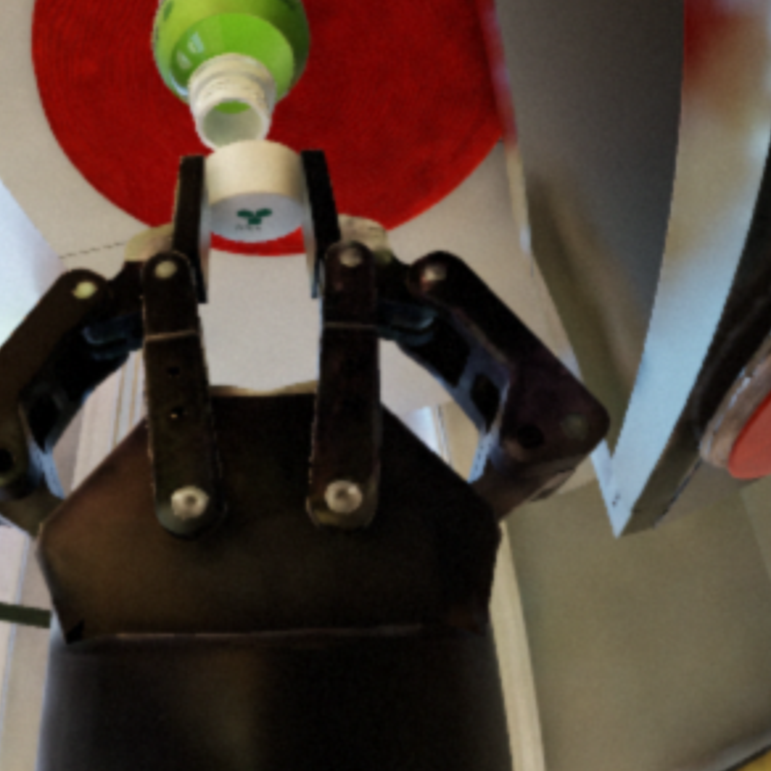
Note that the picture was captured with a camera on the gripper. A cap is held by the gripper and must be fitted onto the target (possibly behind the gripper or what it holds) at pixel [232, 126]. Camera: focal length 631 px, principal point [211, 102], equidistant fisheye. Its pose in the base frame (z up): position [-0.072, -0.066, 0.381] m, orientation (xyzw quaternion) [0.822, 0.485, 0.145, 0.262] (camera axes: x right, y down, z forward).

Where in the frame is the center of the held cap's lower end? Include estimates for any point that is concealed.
[252, 168]

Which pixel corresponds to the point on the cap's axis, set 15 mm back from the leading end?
[254, 212]

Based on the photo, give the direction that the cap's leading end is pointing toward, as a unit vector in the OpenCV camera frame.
[0.00, -0.77, 0.64]

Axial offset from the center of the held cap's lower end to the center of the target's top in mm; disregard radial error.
31 mm

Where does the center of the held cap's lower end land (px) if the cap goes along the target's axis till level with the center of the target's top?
[249, 107]

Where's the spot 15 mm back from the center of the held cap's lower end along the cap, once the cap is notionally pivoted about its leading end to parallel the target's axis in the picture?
[254, 203]

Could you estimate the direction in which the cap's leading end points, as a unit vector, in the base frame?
[-0.24, 0.11, -0.96]

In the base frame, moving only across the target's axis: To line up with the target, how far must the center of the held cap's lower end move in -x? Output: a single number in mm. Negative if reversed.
-4

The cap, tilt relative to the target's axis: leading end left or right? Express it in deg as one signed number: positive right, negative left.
0

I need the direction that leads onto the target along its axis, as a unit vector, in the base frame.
[0.00, 0.00, -1.00]

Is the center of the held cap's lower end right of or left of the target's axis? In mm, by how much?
right, 6 mm

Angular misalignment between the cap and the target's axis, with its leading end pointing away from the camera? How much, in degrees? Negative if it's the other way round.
-15

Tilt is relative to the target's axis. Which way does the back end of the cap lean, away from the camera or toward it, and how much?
Away from the camera, 15 degrees.

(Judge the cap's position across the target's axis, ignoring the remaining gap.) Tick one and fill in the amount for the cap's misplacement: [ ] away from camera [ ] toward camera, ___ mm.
Toward camera, 8 mm

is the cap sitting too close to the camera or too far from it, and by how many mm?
too close to the camera, 8 mm
